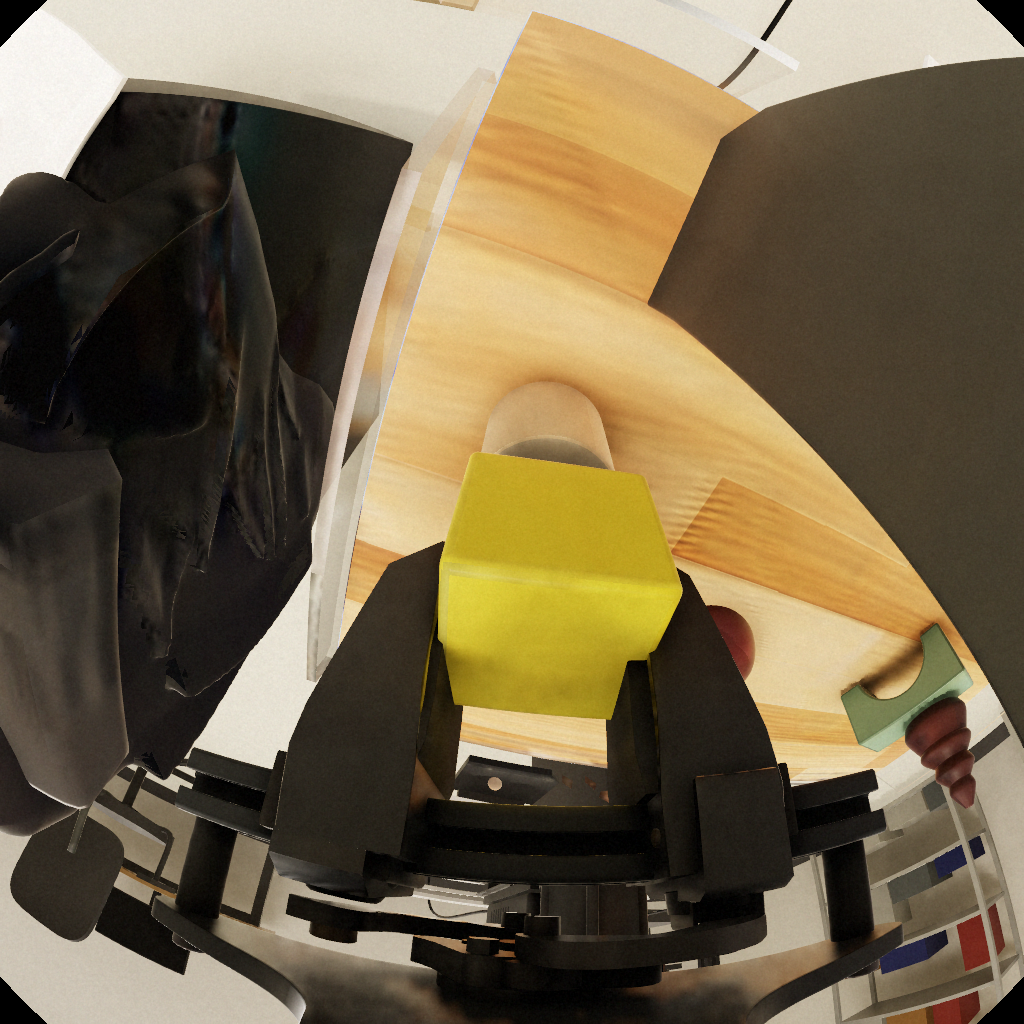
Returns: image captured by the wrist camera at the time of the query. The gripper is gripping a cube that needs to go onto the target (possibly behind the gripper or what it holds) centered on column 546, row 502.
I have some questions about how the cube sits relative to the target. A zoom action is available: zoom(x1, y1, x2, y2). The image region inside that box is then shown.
zoom(340, 420, 730, 810)
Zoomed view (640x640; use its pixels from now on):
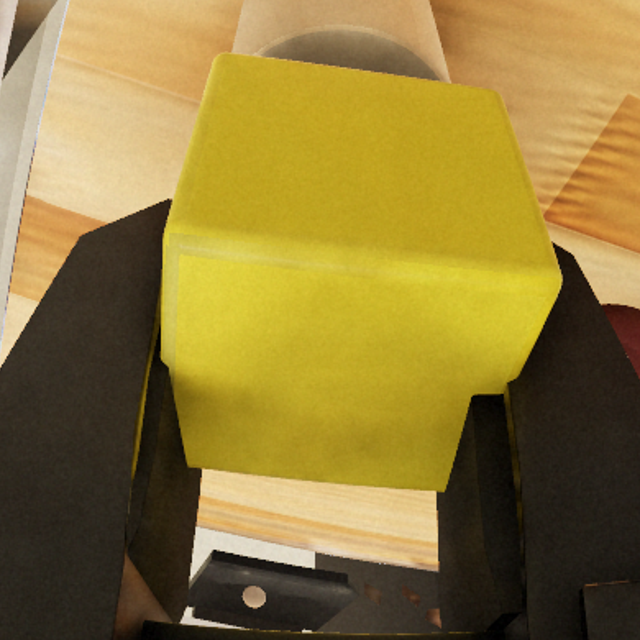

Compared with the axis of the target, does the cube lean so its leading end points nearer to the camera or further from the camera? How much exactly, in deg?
Further, 1 degree

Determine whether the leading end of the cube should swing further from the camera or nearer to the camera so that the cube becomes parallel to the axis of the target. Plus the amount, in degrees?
Nearer, 1 degree

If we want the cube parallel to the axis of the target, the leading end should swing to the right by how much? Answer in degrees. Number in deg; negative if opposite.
0

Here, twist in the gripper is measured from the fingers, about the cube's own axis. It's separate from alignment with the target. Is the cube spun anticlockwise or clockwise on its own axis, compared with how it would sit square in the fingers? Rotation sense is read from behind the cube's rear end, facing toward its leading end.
Clockwise

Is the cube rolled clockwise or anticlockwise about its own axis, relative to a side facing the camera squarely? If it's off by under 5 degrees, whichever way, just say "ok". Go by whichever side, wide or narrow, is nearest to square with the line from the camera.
Clockwise
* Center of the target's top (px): (338, 135)
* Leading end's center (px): (338, 185)
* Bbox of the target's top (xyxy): [216, 26, 458, 226]
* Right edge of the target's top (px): (459, 134)
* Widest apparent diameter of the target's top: 242 px
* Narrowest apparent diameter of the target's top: 199 px
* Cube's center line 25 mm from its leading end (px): (337, 361)
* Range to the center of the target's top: 9.3 cm
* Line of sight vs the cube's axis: 36 degrees
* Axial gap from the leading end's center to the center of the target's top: 9.6 mm
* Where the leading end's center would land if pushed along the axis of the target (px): (338, 135)
